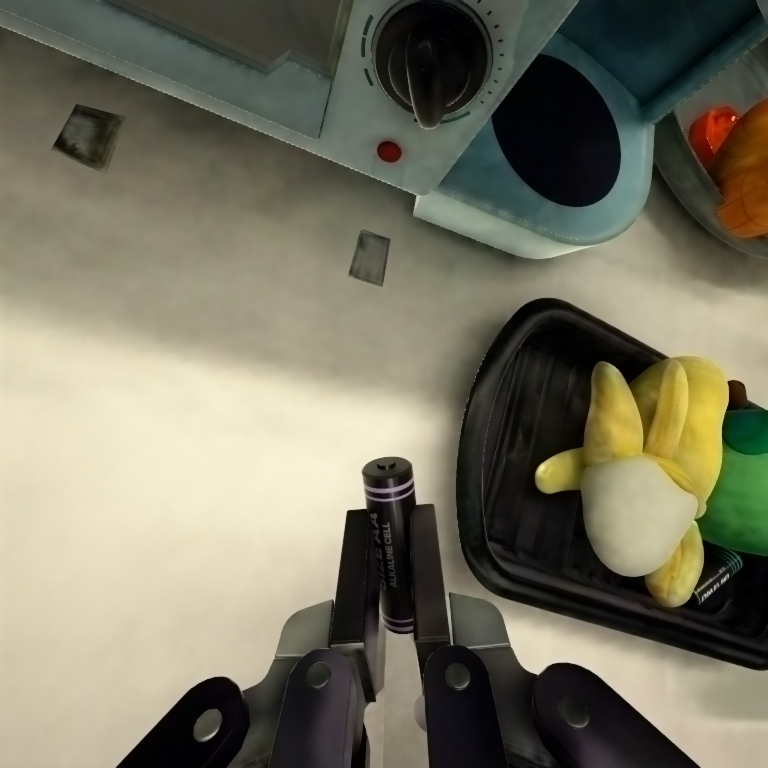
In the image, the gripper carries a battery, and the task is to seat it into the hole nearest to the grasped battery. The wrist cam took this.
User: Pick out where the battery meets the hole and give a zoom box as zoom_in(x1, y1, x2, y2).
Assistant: zoom_in(130, 328, 570, 768)
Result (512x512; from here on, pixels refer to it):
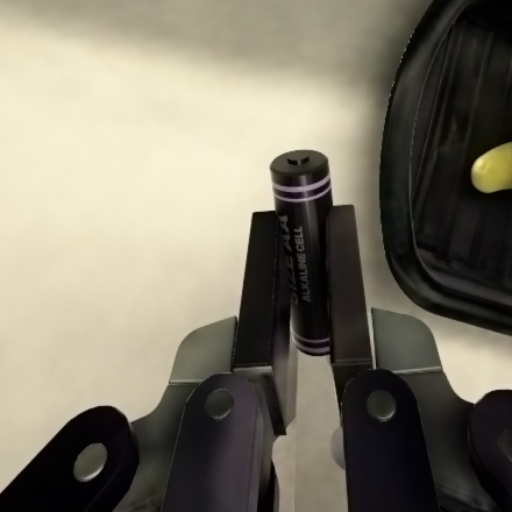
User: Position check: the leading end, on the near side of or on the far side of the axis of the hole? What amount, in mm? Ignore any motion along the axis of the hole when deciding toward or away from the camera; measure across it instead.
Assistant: 0.5 mm to the near side
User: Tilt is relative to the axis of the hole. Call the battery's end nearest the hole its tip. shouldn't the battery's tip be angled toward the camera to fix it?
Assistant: yes
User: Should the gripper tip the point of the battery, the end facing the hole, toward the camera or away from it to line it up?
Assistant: Toward the camera
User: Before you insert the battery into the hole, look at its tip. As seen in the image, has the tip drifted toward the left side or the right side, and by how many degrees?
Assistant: The right side, 2.8 degrees
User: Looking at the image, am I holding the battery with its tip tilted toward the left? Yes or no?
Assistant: No
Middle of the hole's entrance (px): (358, 446)
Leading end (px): (319, 335)
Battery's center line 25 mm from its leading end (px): (309, 250)
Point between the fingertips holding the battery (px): (308, 239)
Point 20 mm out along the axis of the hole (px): (354, 379)
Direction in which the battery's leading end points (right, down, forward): [0.12, 0.97, 0.21]
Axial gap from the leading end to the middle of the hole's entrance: 33.4 mm
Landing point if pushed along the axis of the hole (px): (326, 448)
